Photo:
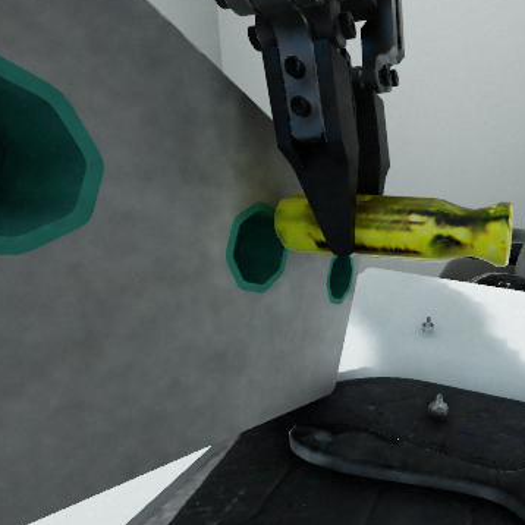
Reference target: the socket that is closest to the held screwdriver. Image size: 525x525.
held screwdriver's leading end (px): x=286, y=222
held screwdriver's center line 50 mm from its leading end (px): x=413, y=231
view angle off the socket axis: 54 degrees
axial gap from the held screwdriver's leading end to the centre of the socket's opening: 3 mm
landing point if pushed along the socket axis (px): x=279, y=221
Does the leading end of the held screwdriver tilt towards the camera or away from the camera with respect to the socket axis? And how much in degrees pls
away, 1 degree
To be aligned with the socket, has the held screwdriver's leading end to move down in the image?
yes
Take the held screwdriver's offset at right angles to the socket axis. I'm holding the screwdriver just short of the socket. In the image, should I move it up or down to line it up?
down
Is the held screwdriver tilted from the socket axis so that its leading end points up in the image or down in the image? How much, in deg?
down, 4 degrees
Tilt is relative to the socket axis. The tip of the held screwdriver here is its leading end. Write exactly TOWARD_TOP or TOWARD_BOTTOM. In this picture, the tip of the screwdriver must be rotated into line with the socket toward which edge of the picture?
TOWARD_TOP
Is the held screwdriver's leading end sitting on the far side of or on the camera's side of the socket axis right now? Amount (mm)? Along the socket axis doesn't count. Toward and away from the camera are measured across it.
far side, 8 mm
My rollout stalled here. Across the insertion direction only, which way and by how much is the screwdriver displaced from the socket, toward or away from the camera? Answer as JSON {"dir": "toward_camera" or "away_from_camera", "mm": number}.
{"dir": "away_from_camera", "mm": 8}
